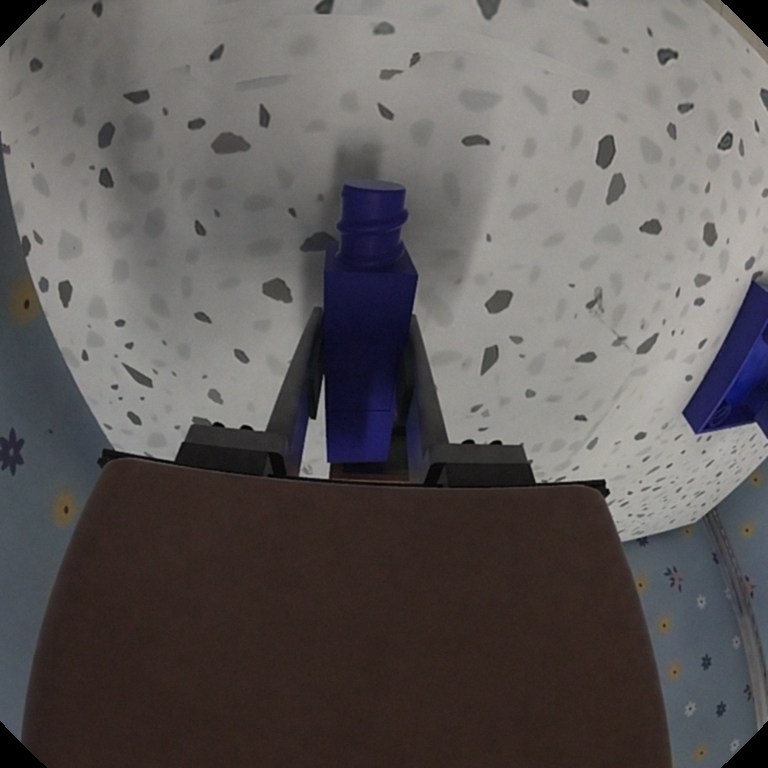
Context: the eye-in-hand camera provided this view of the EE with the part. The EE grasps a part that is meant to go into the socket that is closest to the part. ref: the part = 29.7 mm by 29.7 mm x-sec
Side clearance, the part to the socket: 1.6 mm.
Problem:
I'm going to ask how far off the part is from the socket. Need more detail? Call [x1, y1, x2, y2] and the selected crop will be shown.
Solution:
[240, 240, 500, 500]
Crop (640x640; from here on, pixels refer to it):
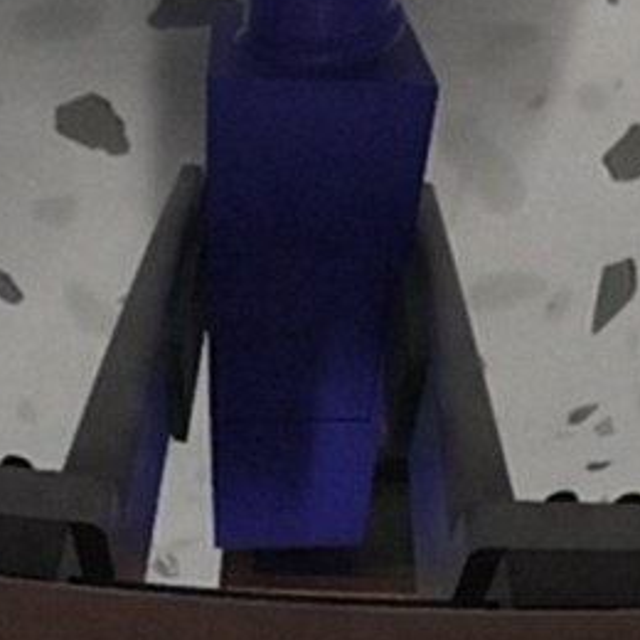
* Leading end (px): (283, 490)
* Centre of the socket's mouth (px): (350, 500)
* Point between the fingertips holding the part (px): (302, 227)
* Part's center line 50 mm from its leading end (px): (295, 309)
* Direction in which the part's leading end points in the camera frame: [-0.10, 0.74, 0.67]
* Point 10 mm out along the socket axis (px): (354, 470)
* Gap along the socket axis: 1.9 mm
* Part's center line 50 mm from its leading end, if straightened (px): (294, 309)
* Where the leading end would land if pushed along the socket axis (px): (283, 496)

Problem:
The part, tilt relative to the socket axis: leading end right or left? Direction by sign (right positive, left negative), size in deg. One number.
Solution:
0

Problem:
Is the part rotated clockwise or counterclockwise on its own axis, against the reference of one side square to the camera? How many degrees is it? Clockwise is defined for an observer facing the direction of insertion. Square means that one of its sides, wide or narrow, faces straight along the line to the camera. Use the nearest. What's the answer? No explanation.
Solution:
Counterclockwise, 6 degrees

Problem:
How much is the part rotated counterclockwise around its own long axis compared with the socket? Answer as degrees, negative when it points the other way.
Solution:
5

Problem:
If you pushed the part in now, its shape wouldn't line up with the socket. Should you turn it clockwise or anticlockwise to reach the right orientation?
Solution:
Turn it clockwise.

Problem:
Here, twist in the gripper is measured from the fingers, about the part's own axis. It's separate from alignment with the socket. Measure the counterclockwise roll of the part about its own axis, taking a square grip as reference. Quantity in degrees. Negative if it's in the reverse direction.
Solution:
6

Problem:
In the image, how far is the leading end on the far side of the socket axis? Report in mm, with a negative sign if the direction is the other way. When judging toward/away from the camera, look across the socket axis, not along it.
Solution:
-0.8
